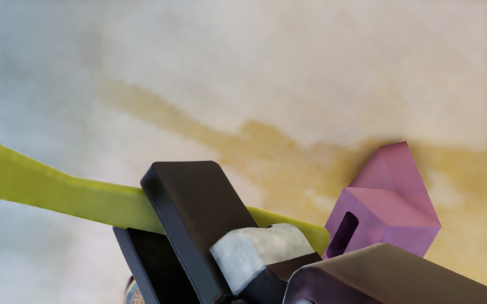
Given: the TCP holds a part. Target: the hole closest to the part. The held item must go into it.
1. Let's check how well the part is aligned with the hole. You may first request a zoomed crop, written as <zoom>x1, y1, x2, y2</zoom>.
<zoom>260, 154, 410, 304</zoom>
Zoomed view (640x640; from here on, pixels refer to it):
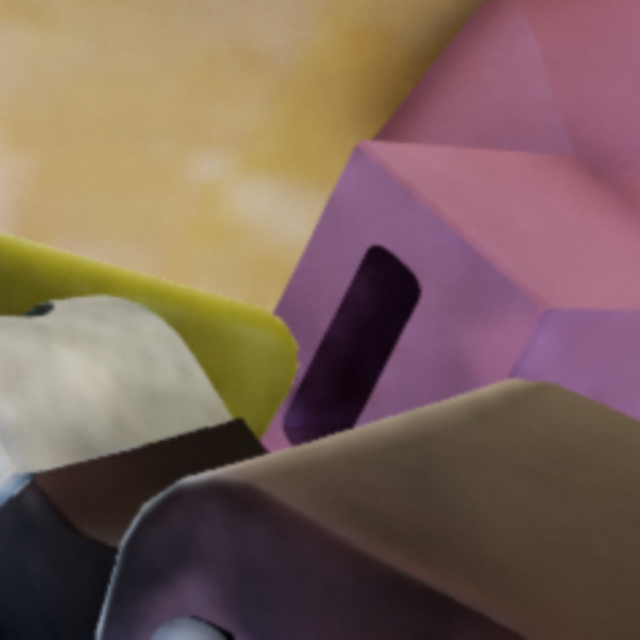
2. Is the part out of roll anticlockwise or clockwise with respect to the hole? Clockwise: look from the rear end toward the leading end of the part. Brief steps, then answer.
Across its leading end, its midline runs from (235, 466) to (308, 343)
Matched to the hole, that would run from (234, 465) to (309, 344)
So it's rolled about 2° anticlockwise
Final answer: Anticlockwise
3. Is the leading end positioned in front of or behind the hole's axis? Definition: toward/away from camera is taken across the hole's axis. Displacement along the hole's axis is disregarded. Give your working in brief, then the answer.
Leading end at (271, 405), hole at (349, 360)
Gap along the axis ≈ 10.8 mm
Pushed straight in, it lands at (374, 402)
Its miss has a component of 22.2 px toward the viewer
Scale that way ≈ 9.48 px/mm
Offset = 22.2 / 9.48 = 2.3 mm
Final answer: In front
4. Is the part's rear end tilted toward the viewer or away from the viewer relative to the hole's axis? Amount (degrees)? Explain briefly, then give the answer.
Leading end at (271, 405)
10 mm back along its center line: (166, 381)
If it were straight, that would be at (168, 408)
The difference has a component of 3.4 px away from the viewer
At about 9.18 px/mm, that's 3.4 / 9.18 = 0.4 mm
Its rear end leans asin(0.4 / 10) = 2° that way, so its leading end points toward the viewer
Final answer: 2° away
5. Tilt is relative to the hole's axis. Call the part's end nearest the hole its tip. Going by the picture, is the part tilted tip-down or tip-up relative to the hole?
tip-down
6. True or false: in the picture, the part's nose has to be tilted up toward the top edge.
True
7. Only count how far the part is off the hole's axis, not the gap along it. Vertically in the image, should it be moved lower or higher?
Higher
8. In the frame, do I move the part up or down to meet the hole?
up
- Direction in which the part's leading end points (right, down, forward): [0.84, 0.27, 0.47]
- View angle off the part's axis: 49°
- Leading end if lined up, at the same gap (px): (247, 361)
